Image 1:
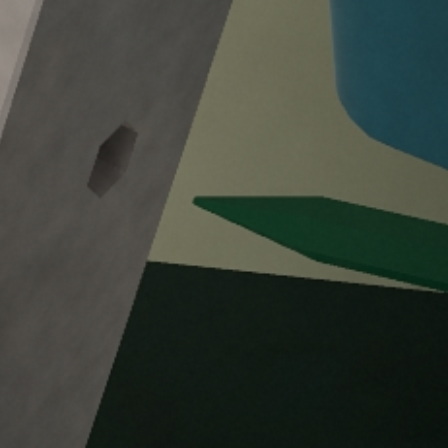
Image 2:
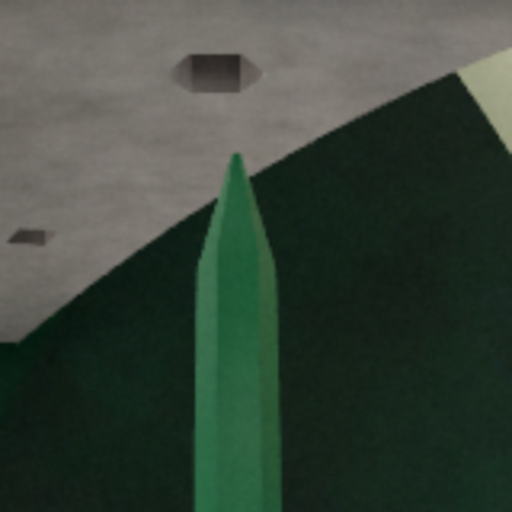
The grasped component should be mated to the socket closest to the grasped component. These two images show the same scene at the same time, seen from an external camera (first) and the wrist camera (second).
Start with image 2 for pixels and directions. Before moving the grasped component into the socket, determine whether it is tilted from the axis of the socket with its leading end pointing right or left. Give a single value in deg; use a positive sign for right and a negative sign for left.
1
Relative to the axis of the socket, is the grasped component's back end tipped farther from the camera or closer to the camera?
closer
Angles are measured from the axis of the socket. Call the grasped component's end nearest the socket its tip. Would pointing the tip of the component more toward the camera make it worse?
No
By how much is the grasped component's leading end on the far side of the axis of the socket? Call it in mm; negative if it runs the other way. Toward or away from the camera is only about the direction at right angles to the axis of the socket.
2.6
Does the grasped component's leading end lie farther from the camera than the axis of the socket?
yes
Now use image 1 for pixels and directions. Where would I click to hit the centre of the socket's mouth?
(112, 159)
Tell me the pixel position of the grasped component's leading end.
(195, 200)
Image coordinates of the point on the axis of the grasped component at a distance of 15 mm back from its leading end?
(304, 225)
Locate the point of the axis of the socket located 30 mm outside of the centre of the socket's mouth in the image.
(344, 275)
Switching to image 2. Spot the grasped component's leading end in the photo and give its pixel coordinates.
(236, 155)
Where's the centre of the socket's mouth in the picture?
(215, 74)
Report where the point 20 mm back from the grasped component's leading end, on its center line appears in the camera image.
(236, 291)
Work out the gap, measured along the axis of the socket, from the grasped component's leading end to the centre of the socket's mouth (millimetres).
9.6
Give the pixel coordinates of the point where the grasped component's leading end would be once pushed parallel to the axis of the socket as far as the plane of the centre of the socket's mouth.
(235, 85)
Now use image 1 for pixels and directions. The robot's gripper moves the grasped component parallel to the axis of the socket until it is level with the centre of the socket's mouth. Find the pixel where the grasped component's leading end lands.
(123, 164)
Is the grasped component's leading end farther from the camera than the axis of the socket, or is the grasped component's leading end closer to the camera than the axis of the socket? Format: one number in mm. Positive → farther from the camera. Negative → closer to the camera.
3.3
